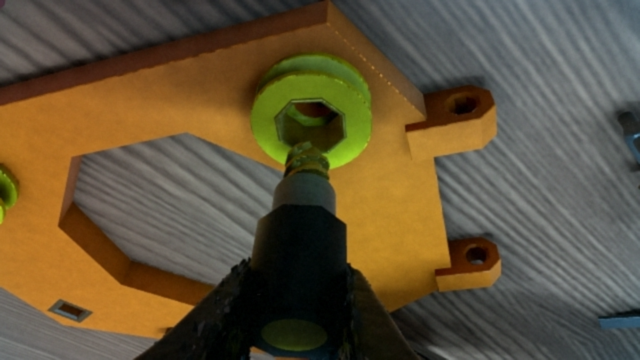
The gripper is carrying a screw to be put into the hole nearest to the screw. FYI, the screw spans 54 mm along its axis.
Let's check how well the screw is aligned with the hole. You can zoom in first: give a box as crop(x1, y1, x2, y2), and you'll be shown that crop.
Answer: crop(140, 30, 390, 280)
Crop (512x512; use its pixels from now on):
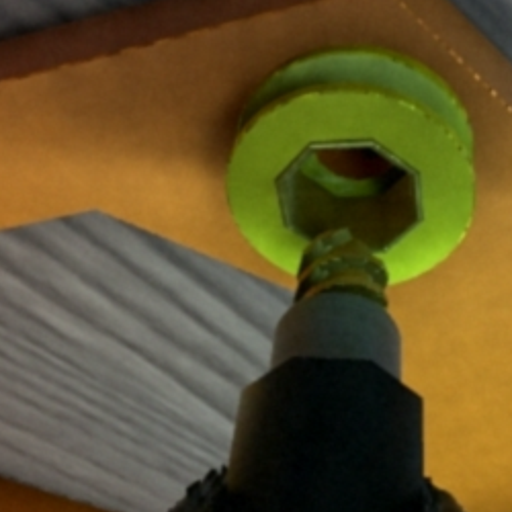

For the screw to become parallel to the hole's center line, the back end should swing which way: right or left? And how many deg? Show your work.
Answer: Leading end at (344, 257)
30 mm back along its center line: (331, 431)
If it were straight, that would be at (326, 433)
The difference has a component of 4.6 px right
At about 8.76 px/mm, that's 4.6 / 8.76 = 0.5 mm
Its back end leans asin(0.5 / 30) = 1° that way, so its leading end points left
Answer: 1 deg left

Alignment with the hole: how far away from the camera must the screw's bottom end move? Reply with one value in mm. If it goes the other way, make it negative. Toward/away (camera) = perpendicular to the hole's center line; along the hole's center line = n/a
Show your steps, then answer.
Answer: Leading end at (344, 257), hole at (349, 201)
Gap along the axis ≈ 4.6 mm
Pushed straight in, it lands at (346, 235)
Its miss has a component of 34.3 px away from the camera
Scale that way ≈ 5.57 px/mm
Offset = 34.3 / 5.57 = 6.2 mm
Answer: -6.2

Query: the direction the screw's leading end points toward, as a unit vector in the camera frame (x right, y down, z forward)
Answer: [0.03, -0.70, 0.71]
